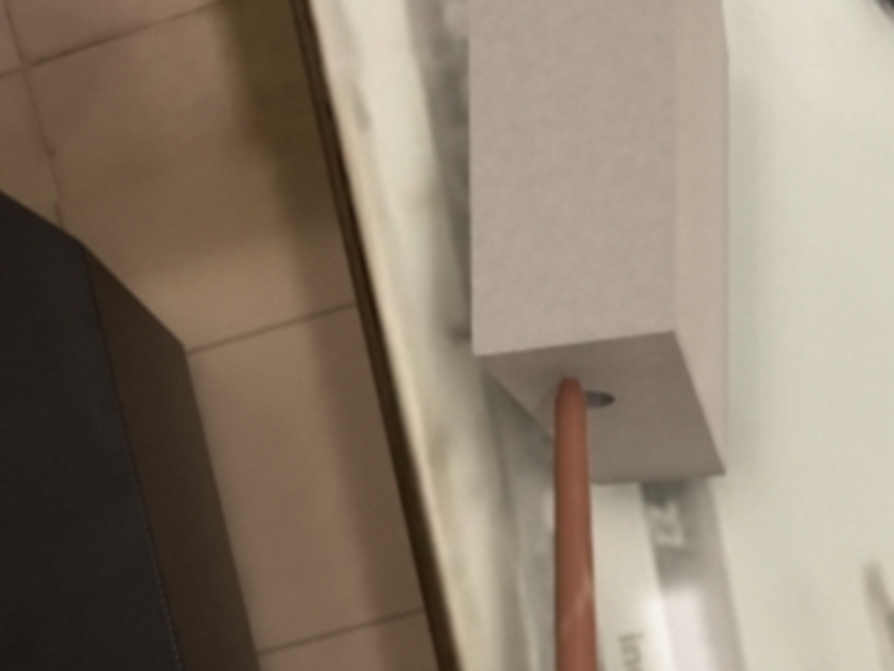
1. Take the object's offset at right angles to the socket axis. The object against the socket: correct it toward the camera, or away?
away
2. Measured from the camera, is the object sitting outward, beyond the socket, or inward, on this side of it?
Inward
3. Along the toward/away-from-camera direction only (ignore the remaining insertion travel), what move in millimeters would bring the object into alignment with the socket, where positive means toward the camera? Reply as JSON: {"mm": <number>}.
{"mm": -7.4}
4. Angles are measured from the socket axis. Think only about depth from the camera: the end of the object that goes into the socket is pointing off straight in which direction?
Toward the camera
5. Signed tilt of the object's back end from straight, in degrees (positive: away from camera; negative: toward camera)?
+8°
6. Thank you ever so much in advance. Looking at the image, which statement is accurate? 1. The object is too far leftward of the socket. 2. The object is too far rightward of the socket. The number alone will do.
1
